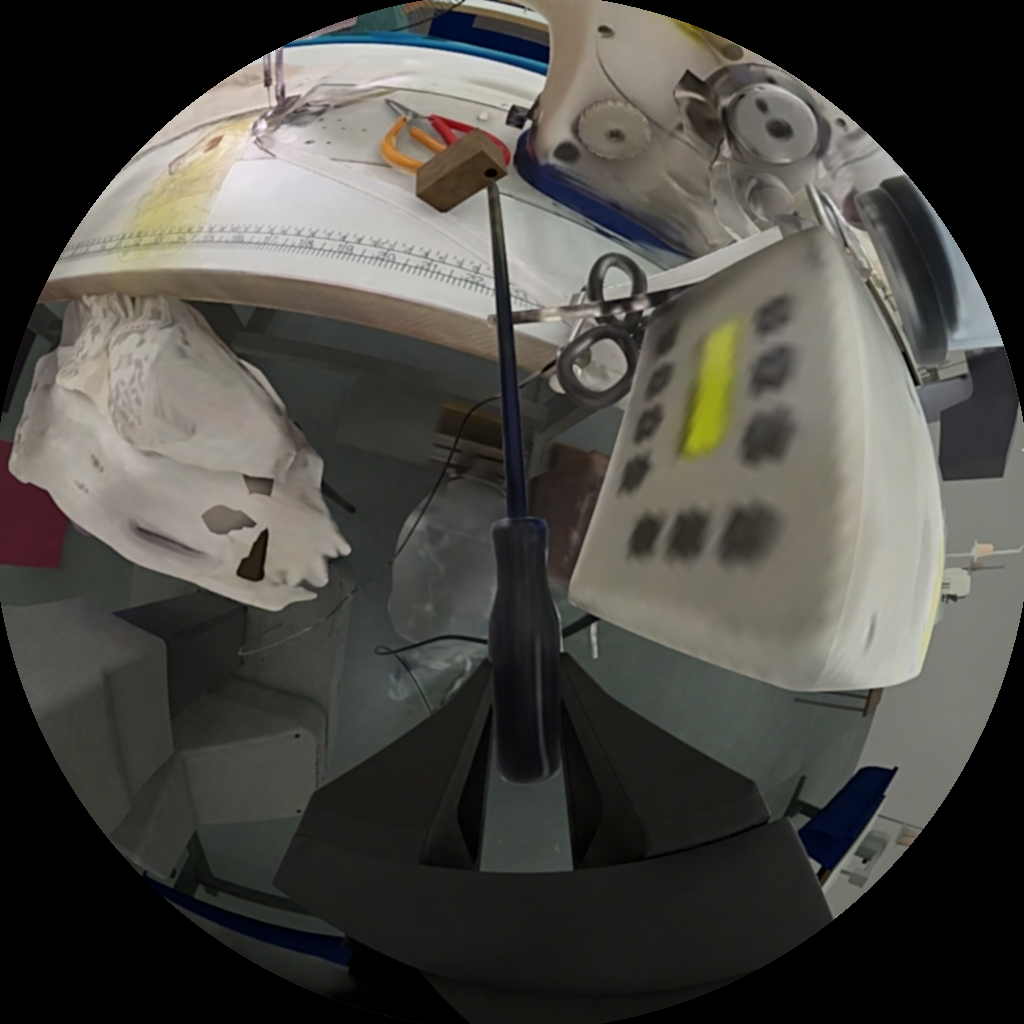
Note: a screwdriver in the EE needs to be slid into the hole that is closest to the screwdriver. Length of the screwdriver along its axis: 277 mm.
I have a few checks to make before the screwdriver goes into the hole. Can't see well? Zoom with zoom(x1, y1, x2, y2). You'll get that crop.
zoom(440, 140, 540, 240)
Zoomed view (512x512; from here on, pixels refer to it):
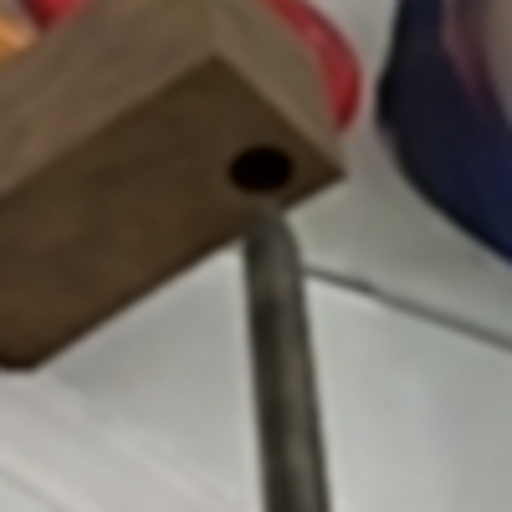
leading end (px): (266, 205)
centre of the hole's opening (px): (261, 170)
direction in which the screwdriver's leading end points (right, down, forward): [-0.06, -0.99, 0.15]
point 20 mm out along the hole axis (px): (280, 261)
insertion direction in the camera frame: [-0.13, -0.99, 0.05]
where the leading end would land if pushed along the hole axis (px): (264, 193)
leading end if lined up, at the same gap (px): (263, 182)
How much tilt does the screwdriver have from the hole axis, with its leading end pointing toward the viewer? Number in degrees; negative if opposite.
-6
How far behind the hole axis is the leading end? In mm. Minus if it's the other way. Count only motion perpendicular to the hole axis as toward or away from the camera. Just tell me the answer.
3.5
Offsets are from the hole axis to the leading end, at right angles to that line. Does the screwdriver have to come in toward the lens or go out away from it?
in
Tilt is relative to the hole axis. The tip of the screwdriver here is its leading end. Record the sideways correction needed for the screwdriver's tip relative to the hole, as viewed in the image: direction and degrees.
Left, 3°
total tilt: 7°
